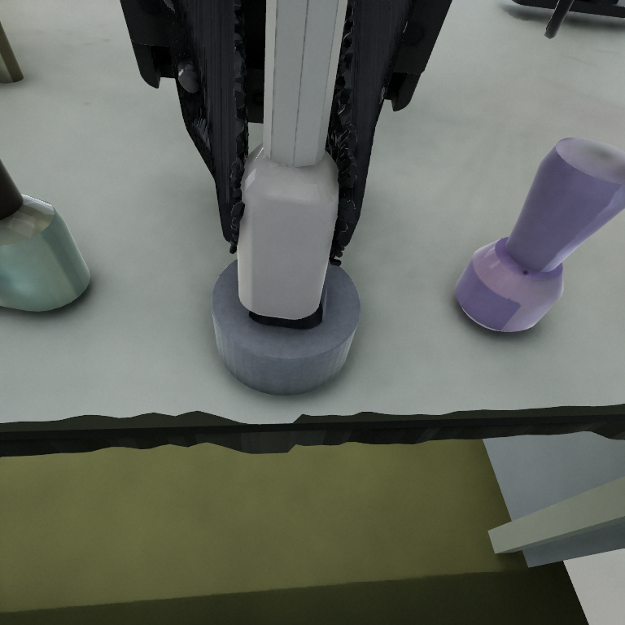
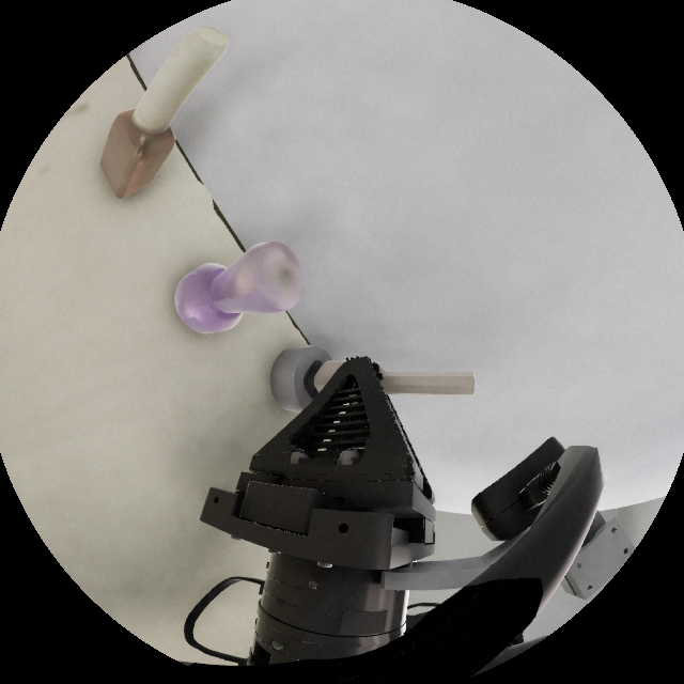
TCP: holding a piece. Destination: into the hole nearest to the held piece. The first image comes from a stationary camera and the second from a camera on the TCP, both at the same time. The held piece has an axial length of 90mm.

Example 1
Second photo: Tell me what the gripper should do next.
Move the piece 2.8 mm to the near side. Then push it straight in.

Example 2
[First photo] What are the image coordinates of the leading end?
[281, 292]

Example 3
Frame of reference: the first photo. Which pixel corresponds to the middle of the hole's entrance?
[287, 296]

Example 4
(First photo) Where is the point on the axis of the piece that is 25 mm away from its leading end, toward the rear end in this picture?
[287, 220]

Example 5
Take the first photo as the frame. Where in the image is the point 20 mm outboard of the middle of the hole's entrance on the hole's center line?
[292, 244]

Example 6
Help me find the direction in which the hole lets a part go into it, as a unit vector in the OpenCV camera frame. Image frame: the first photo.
[-0.11, 0.62, 0.77]

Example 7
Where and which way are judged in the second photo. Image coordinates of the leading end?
[324, 380]

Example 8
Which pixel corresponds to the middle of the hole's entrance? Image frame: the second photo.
[317, 380]

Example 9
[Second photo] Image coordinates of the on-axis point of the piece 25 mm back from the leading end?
[358, 382]

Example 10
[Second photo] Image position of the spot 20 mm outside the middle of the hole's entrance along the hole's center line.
[343, 382]

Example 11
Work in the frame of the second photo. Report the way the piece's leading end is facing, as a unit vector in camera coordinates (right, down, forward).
[-0.84, 0.05, 0.55]

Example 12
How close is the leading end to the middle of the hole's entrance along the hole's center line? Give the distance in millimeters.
3.9 mm

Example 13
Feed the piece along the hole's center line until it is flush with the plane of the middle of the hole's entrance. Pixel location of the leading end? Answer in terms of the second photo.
[320, 380]

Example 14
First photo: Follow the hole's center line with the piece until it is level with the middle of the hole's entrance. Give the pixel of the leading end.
[280, 300]

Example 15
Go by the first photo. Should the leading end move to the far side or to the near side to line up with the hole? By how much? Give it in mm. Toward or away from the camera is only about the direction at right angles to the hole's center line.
2.1 mm to the far side

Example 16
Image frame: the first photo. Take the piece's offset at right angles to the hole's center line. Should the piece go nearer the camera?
No
